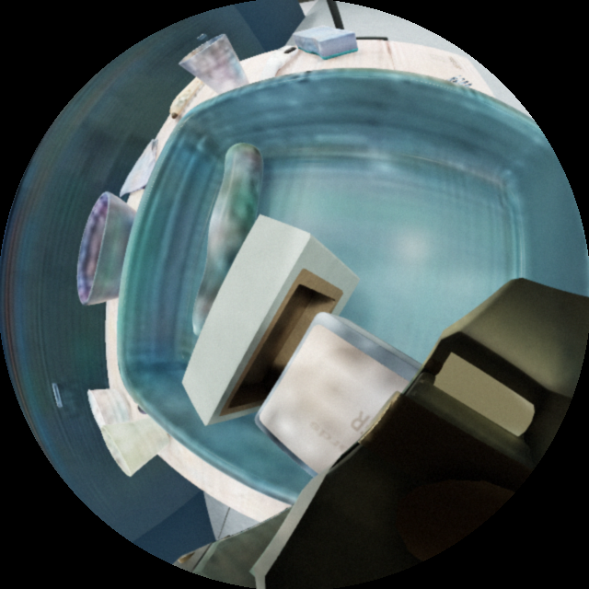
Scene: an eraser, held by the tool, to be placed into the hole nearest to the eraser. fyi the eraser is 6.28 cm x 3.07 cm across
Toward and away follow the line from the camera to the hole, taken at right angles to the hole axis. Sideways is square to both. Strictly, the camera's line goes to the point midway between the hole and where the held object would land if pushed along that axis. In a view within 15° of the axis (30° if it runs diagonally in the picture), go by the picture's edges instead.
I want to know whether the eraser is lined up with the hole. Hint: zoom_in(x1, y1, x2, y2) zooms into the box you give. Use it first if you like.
zoom_in(200, 250, 420, 470)
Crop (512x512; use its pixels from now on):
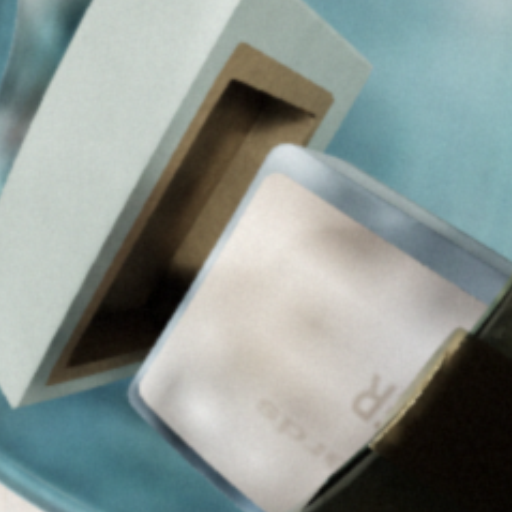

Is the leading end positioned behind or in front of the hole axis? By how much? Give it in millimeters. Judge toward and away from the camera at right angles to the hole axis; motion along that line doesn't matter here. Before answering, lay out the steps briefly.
Leading end at (230, 276), hole at (193, 245)
Gap along the axis ≈ 7.8 mm
Pushed straight in, it lands at (206, 252)
Its miss has a component of 14.3 px away from the viewer
Scale that way ≈ 2.08 px/mm
Offset = 14.3 / 2.08 = 6.9 mm
Final answer: behind, 6.9 mm

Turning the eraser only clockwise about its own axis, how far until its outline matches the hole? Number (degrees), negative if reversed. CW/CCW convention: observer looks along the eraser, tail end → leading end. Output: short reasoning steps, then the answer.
Across its leading end, its midline runs from (166, 375) to (306, 148)
Matched to the hole, that would run from (168, 374) to (305, 148)
So it's rolled about 1° clockwise
Final answer: -1

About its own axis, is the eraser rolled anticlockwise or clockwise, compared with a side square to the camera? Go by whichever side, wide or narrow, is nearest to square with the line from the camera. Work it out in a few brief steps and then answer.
Across its leading end, its midline runs from (166, 375) to (306, 148)
Square to the camera, that would run from (135, 382) to (321, 165)
So it's rolled about 24° anticlockwise
Final answer: anticlockwise

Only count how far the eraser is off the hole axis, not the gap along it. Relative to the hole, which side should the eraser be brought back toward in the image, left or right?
Left

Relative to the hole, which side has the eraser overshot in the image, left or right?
Right

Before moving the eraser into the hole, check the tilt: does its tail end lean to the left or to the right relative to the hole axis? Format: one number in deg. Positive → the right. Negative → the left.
4

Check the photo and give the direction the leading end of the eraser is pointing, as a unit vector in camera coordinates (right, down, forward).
[-0.71, -0.44, 0.55]

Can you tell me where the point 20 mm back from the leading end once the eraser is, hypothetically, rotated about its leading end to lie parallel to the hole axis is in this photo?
(302, 340)
